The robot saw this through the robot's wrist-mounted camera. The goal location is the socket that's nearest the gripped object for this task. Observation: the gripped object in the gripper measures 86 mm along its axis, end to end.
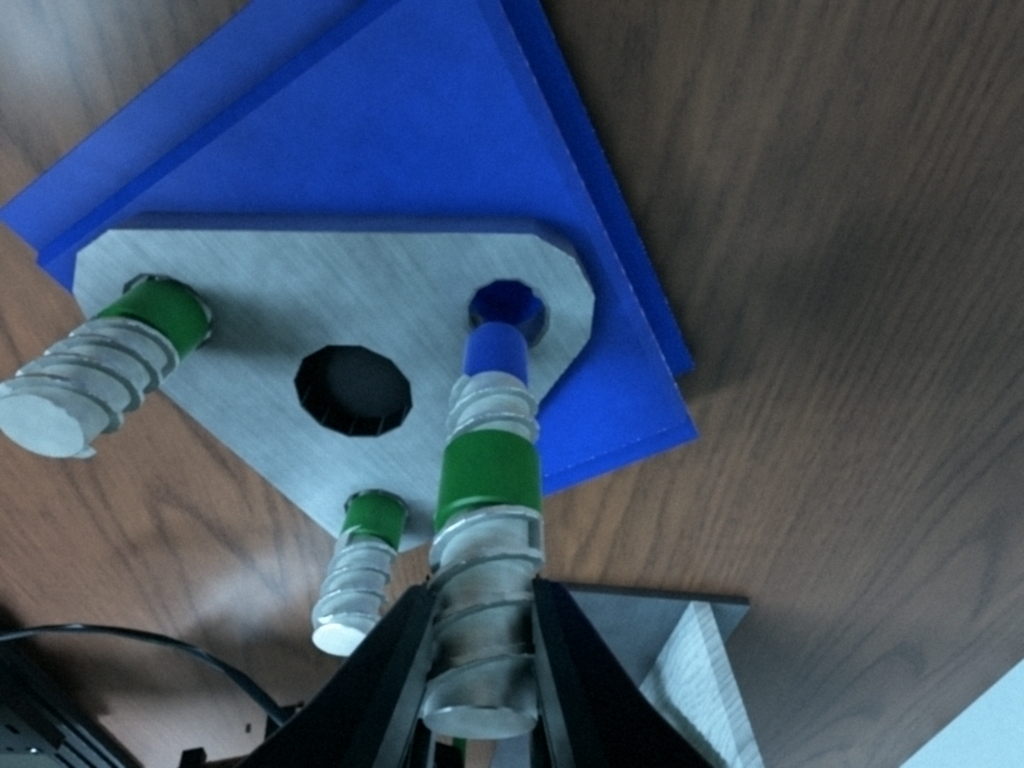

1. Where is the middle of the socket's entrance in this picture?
[506, 318]
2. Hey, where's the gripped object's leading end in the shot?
[496, 341]
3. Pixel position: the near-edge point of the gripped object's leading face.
[497, 319]
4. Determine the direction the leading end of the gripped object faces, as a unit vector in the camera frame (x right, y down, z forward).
[0.01, -0.69, 0.73]
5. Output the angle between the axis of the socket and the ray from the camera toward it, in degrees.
28 degrees
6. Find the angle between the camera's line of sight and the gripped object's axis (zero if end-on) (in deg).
39 degrees
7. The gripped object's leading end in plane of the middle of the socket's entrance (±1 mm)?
no
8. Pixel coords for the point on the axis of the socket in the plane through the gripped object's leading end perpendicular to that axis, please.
[506, 332]
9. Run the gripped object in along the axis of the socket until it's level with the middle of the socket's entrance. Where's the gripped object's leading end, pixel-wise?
[497, 326]
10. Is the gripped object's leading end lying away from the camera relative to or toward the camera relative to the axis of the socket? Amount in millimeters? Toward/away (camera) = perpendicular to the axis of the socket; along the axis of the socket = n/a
away, 3 mm
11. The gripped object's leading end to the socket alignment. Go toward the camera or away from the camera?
toward
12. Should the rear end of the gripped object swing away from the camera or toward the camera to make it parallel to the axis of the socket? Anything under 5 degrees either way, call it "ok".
toward
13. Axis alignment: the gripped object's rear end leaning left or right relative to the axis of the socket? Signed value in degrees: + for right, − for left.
0
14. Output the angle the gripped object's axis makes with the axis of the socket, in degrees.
8 degrees
